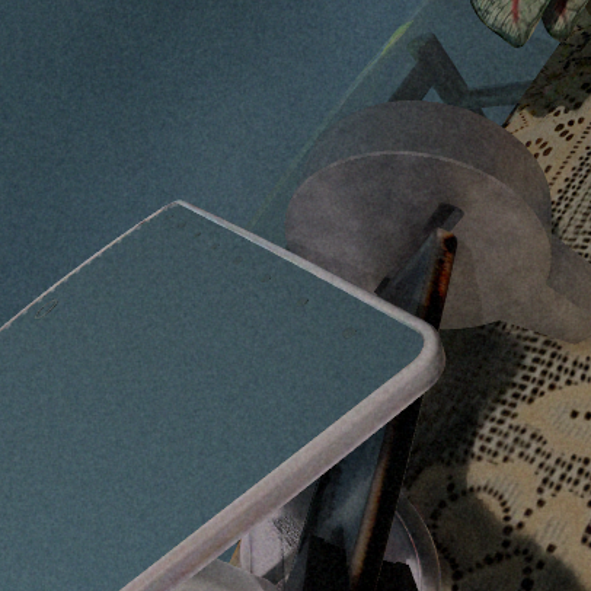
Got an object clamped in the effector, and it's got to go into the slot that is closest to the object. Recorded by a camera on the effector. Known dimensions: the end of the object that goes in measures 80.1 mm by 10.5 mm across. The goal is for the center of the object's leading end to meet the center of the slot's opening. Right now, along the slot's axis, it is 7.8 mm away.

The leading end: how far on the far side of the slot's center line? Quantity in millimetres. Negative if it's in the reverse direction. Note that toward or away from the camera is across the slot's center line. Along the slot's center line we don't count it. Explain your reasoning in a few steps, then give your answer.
Leading end at (411, 268), slot at (414, 256)
Gap along the axis ≈ 7.8 mm
Pushed straight in, it lands at (414, 256)
Its miss has a component of 0.1 px towards the camera
Scale that way ≈ 1.32 px/mm
Offset = 0.1 / 1.32 = 0.1 mm
Final answer: -0.1
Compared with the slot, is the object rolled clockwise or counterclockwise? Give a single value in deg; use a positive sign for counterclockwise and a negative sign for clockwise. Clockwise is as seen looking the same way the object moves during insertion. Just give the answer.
-1
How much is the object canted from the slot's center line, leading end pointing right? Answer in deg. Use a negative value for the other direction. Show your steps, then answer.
Leading end at (411, 268)
50 mm back along its center line: (386, 360)
If it were straight, that would be at (392, 361)
The difference has a component of 5.9 px left
At about 2.39 px/mm, that's 5.9 / 2.39 = 2.5 mm
Its rear end leans asin(2.5 / 50) = 3° that way, so its leading end points right
Final answer: 3
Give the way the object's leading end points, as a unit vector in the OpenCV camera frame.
[0.25, -0.88, 0.39]
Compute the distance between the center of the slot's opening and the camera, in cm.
26.0 cm
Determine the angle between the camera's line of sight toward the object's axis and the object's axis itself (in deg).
53
